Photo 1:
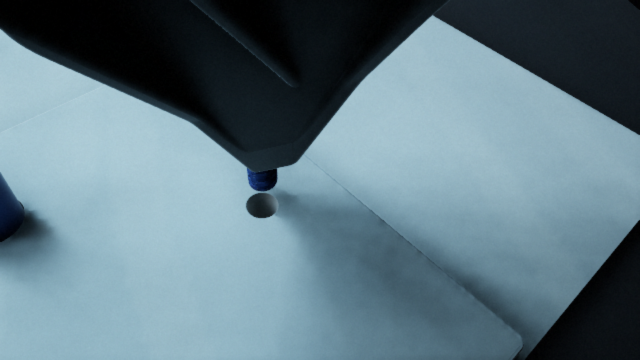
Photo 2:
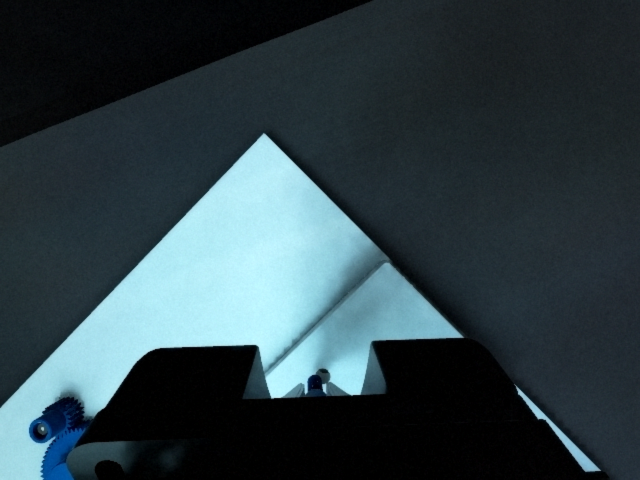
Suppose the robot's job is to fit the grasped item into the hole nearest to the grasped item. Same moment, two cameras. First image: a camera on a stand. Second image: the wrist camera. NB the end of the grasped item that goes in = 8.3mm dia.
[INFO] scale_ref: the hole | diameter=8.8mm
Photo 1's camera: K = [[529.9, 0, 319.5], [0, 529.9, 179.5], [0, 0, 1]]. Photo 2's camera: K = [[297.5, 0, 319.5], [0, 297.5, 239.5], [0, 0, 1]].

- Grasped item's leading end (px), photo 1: (262, 179)
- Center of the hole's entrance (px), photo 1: (262, 205)
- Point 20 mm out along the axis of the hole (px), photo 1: (260, 158)
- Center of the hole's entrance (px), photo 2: (322, 376)
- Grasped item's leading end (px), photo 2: (314, 381)
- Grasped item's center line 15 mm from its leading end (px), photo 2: (315, 395)
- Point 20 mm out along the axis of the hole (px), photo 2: (319, 393)
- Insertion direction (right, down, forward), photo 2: [0.09, 0.00, 1.00]
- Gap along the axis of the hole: 7 mm
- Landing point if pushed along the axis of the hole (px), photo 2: (315, 376)
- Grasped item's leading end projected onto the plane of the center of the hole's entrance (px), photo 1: (263, 193)
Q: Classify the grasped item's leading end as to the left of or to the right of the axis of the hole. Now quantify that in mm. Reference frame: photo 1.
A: 0 mm
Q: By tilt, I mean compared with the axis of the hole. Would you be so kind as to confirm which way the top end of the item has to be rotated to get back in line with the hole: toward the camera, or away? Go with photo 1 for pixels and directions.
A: Away
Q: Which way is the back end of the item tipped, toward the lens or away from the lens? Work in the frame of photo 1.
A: Toward the lens
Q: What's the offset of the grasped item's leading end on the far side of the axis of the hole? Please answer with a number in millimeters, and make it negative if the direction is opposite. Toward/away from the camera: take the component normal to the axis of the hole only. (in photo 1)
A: +4
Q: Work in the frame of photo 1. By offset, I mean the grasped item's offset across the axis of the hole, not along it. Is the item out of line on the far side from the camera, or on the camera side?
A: On the far side from the camera, 4 mm.
